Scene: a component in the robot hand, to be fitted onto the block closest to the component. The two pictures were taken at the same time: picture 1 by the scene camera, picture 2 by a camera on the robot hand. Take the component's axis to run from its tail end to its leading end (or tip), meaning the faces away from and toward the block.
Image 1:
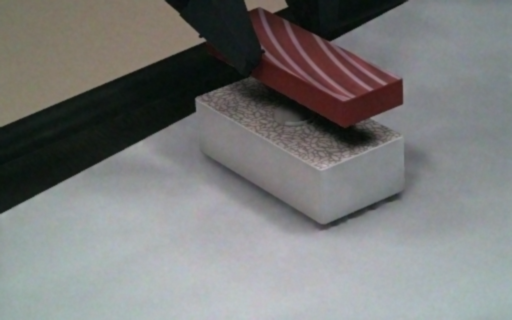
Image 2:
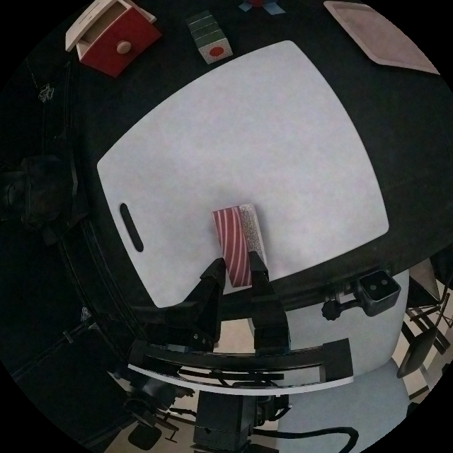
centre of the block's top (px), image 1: [295, 112]
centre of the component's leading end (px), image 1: [301, 77]
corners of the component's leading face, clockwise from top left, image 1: [205, 52], [261, 31], [404, 104], [346, 129]
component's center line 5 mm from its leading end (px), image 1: [300, 64]
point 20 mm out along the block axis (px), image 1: [292, 58]
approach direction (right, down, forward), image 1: [0.05, 0.88, 0.47]
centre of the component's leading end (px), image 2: [236, 246]
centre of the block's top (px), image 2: [242, 242]
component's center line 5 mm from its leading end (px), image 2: [235, 248]
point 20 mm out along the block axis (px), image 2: [238, 248]
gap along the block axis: 11.5 mm
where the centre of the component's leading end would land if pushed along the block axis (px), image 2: [239, 243]
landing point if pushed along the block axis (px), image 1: [303, 108]
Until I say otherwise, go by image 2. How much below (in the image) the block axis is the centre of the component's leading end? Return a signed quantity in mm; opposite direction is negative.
1.5
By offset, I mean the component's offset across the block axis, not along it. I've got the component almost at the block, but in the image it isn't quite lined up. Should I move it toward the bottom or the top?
top
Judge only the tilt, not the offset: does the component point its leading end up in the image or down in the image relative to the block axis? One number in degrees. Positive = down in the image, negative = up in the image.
1
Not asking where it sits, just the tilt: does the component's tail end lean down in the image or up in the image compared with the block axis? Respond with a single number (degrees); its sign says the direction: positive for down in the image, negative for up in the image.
-1
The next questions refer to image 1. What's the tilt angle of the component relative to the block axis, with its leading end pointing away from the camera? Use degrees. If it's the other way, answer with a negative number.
1
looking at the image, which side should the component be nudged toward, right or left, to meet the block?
left
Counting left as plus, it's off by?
-2.6 mm
